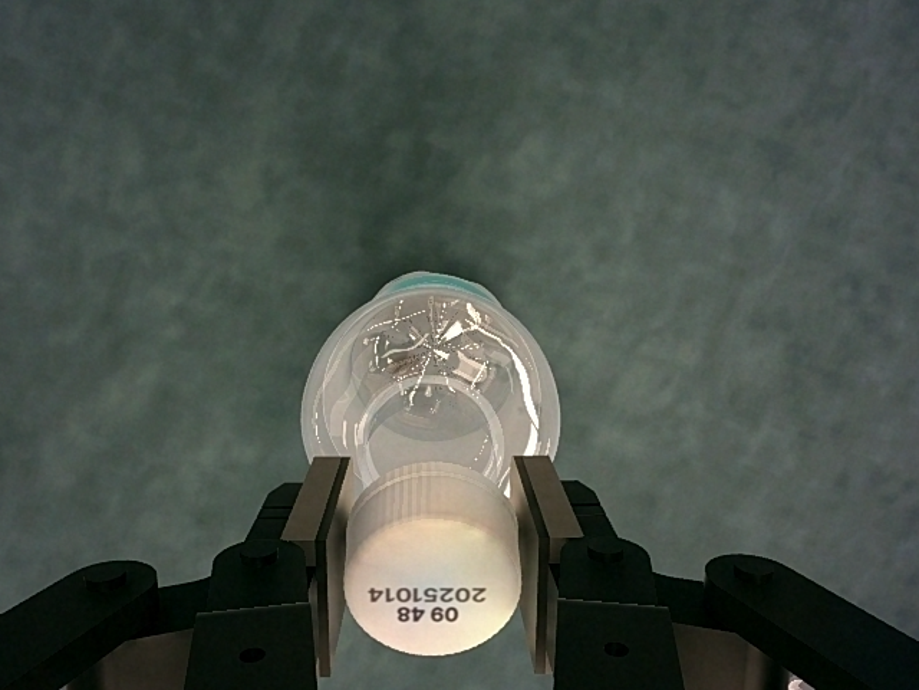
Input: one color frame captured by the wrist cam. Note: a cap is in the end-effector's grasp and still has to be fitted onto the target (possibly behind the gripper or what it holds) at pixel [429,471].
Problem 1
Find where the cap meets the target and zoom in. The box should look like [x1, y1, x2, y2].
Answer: [150, 240, 600, 690]
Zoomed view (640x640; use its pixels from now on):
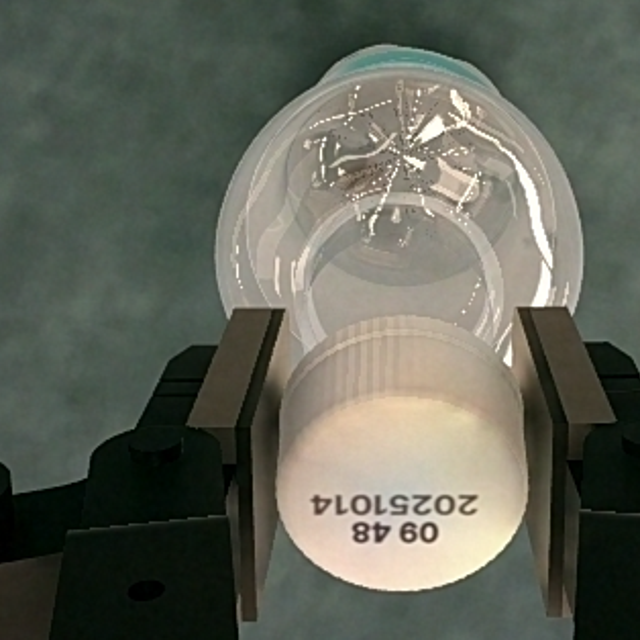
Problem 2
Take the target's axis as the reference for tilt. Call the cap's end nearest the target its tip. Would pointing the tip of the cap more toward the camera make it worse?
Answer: Yes
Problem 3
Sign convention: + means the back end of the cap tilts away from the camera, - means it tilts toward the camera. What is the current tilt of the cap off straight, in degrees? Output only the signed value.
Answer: +17
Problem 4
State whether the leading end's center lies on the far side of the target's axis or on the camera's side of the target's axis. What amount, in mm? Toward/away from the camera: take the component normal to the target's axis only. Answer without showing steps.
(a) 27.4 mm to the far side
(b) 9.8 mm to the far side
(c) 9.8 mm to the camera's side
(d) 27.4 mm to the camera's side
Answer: b
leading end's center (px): (402, 418)
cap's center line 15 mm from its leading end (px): (402, 500)
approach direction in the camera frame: [-0.03, -0.14, 0.99]
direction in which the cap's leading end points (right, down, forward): [-0.03, -0.42, 0.91]
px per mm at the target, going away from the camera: 7.6
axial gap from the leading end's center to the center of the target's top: 5.8 mm
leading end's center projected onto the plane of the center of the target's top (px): (402, 402)
